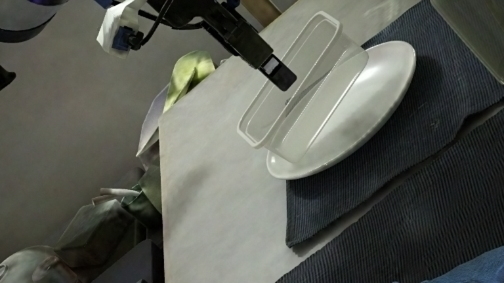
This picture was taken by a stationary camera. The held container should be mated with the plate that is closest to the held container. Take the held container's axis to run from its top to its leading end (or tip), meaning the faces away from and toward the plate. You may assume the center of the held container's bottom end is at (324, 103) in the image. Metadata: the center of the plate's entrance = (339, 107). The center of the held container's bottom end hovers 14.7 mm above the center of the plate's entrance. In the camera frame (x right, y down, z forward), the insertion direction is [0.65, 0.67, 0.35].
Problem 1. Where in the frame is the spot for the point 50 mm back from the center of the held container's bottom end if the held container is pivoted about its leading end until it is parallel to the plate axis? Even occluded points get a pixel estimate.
(293, 69)
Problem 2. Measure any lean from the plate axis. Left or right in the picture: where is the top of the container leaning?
Left
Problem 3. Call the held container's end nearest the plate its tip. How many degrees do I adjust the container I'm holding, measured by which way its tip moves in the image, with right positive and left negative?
-11.6°
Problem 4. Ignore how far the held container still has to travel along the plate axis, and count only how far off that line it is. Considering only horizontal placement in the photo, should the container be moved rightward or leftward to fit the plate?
It should be moved rightward.
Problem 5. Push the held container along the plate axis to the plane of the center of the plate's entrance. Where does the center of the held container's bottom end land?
(333, 112)
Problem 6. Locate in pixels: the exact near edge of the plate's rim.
(364, 133)
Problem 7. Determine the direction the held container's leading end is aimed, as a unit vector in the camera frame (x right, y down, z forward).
[0.79, 0.52, 0.33]
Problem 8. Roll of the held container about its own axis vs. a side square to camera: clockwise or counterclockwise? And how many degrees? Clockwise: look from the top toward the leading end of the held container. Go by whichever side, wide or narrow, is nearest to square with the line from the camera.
Counterclockwise, 0.5 degrees
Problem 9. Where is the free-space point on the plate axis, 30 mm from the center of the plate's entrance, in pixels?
(321, 87)
